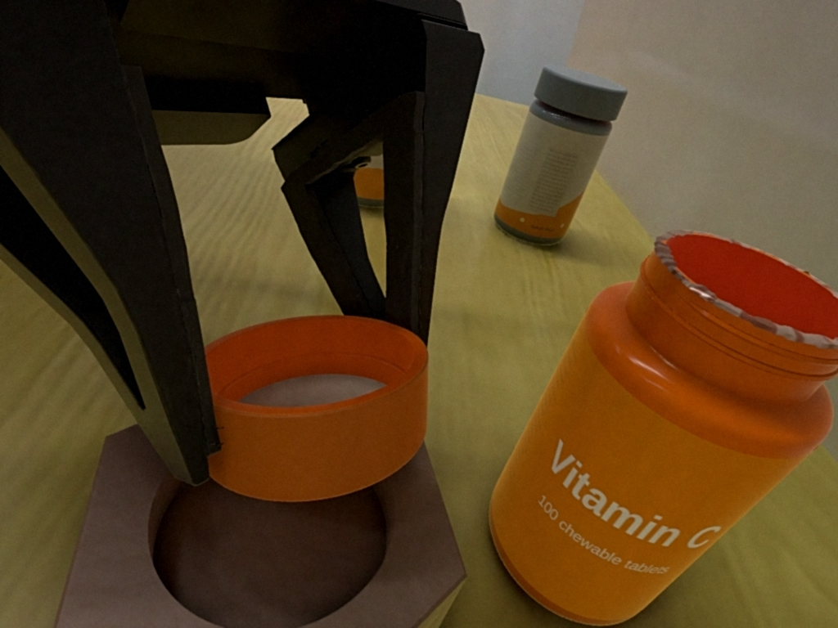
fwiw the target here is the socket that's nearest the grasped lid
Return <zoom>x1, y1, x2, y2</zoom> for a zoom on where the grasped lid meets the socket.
<zoom>120, 108, 640, 628</zoom>
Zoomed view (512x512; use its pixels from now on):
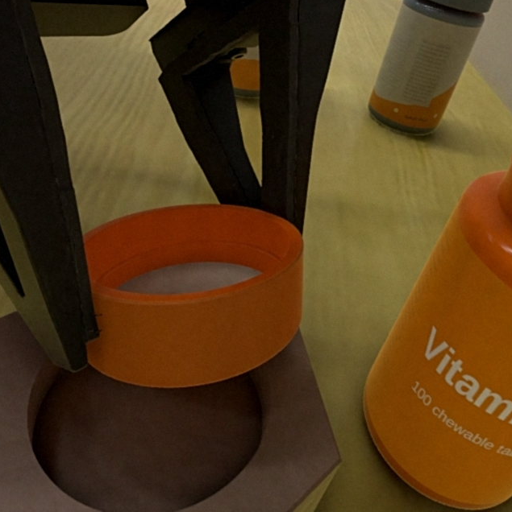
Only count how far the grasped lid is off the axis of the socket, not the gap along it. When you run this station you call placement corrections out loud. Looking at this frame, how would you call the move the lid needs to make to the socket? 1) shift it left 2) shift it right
1
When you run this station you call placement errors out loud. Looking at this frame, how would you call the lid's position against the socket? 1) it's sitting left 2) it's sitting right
2
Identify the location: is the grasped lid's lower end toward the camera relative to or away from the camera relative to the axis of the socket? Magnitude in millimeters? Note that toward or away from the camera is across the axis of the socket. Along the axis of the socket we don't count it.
Away, 12.1 mm
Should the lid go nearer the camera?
Yes
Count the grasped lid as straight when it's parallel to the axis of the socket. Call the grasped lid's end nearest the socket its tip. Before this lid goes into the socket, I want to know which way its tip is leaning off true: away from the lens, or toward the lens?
Toward the lens
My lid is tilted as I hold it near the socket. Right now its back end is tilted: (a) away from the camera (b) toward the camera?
a
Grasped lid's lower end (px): (193, 316)
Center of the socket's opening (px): (157, 388)
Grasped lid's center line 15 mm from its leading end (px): (189, 257)
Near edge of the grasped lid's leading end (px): (179, 391)
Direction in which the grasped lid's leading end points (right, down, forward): [0.00, 0.94, 0.34]
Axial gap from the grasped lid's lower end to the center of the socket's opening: 10.5 mm
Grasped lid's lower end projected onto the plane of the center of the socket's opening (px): (189, 344)
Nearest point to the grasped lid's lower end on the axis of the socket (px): (160, 359)
